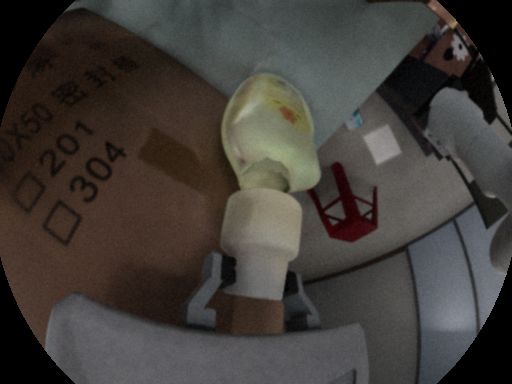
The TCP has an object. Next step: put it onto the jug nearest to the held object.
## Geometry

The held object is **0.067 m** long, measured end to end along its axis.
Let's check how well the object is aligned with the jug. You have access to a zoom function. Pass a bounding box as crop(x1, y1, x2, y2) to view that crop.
crop(120, 90, 360, 330)
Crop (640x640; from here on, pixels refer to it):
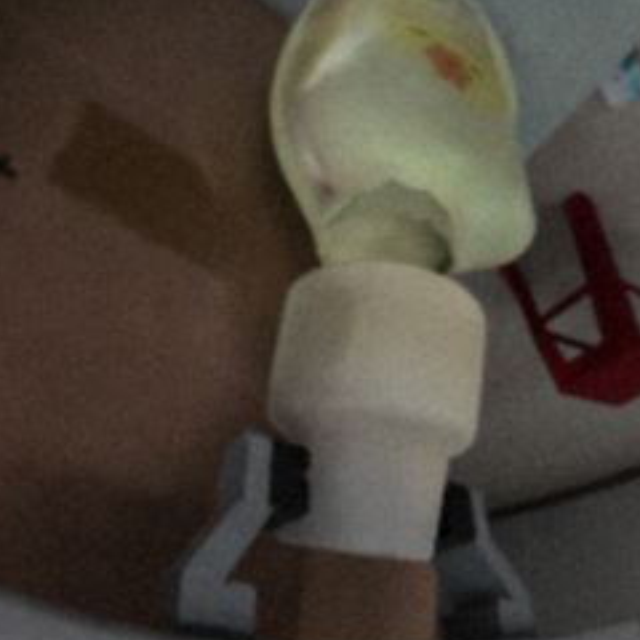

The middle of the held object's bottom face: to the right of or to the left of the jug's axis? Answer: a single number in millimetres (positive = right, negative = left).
0.7

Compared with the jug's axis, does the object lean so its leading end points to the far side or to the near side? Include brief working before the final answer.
If it were straight, the object would be seen about 56° from end-on
It's seen about 62° from end-on
Its rear end leans 62 - 56 = 6° to the far side, so its leading end points to the near side
Answer: Near side

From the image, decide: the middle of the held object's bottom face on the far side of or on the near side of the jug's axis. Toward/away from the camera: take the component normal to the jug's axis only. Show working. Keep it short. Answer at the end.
Leading end at (385,315), jug at (387,259)
Gap along the axis ≈ 37.7 mm
Pushed straight on, it lands at (392,223)
Its miss has a component of 36.0 px to the near side
Scale that way ≈ 1.92 px/mm
Offset = 36.0 / 1.92 = 18.8 mm
Answer: Near side

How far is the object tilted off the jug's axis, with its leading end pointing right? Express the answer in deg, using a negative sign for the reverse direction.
3

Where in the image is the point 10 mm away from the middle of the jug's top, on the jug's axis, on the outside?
(385,280)

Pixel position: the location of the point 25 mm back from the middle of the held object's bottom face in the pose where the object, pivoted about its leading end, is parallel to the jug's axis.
(379,392)
